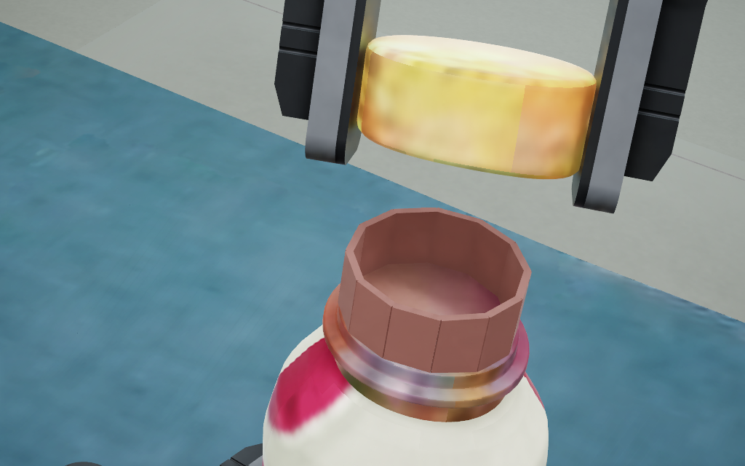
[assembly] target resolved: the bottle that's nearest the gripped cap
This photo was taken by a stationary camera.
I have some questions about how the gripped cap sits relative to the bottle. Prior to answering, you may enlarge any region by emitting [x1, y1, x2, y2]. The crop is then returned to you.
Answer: [200, 0, 650, 450]
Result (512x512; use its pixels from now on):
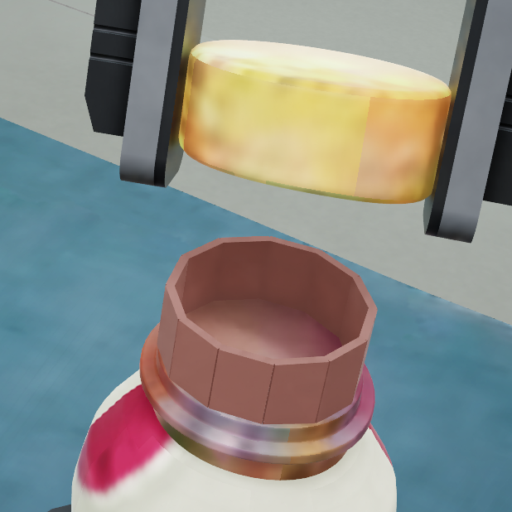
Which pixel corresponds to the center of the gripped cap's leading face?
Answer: (306, 171)
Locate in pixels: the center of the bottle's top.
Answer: (272, 296)
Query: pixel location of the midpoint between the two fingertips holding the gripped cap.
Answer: (304, 160)
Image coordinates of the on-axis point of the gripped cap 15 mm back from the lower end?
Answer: (323, 72)
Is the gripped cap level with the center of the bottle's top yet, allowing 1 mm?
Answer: no
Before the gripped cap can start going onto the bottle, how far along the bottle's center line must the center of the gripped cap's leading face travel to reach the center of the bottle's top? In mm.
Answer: 22 mm
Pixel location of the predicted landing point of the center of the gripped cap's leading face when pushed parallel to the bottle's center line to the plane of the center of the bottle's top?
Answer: (284, 291)
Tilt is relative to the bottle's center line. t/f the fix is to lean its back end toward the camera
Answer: true
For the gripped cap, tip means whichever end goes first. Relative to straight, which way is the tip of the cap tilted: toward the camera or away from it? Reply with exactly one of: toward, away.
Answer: toward
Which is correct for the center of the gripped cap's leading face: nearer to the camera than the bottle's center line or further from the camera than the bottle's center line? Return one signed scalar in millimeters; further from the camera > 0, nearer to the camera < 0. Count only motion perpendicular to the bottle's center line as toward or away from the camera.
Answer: 2
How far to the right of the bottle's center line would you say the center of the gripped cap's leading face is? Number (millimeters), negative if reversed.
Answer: 2
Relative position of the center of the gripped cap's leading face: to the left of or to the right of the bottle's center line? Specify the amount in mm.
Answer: right, 2 mm
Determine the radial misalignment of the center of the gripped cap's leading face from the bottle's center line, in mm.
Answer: 3 mm
